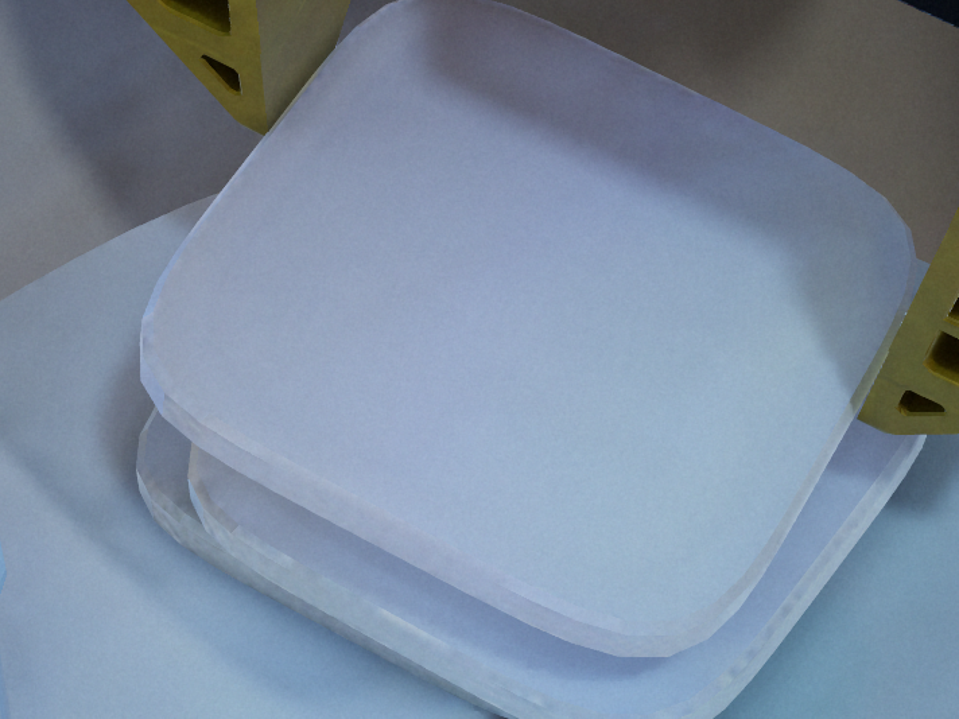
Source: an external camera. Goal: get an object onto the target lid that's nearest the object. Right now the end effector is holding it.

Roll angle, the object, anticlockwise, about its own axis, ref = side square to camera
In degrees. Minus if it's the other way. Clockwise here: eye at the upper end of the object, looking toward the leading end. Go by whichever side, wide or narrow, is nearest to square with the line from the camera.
-15

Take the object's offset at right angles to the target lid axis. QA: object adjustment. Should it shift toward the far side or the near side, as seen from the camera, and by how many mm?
Far side, 5.6 mm

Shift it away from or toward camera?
Away

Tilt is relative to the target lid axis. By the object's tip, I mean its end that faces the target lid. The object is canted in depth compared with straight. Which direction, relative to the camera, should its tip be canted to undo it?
Toward the camera

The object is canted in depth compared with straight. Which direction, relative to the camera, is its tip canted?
Away from the camera

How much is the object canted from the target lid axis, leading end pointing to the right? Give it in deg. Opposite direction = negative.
-9

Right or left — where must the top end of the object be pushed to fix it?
It must be pushed to the left.

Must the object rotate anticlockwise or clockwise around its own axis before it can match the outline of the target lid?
clockwise

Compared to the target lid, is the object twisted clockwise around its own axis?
no

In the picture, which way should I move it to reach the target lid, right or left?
right

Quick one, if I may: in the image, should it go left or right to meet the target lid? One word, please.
right

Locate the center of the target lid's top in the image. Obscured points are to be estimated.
(565, 411)

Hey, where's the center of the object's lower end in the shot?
(534, 314)

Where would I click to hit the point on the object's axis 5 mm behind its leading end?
(541, 290)

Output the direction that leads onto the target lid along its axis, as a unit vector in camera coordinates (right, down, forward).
[0.02, 0.66, 0.75]

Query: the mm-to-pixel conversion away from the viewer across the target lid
5.9

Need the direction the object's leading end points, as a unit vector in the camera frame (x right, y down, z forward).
[-0.13, 0.59, 0.80]

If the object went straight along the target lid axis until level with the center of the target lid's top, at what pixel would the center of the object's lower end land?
(534, 444)
